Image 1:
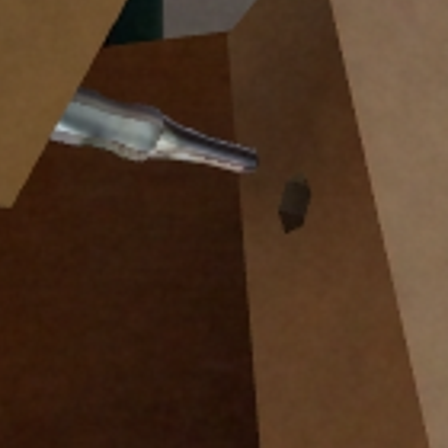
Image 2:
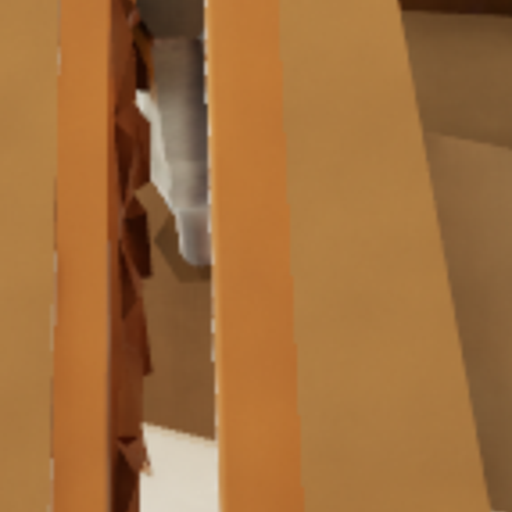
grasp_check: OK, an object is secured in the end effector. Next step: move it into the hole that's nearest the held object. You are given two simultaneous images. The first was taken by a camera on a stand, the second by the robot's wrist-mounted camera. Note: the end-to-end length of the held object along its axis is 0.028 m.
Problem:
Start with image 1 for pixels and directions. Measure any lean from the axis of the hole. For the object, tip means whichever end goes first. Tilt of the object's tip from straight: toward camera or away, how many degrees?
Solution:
Toward, 3°
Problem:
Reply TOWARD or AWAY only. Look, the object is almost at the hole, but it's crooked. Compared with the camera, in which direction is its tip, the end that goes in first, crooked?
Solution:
TOWARD
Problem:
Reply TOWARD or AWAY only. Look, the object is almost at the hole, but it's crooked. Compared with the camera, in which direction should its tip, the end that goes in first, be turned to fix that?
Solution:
AWAY
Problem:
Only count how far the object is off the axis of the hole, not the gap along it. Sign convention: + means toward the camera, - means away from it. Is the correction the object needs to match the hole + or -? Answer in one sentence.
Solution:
The correction is -.
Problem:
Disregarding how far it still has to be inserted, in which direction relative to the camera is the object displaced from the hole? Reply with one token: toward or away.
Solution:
toward
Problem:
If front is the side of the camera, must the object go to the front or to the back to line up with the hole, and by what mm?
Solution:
To the back, 1.5 mm.
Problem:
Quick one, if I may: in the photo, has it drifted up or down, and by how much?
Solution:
Up, 2.5 mm
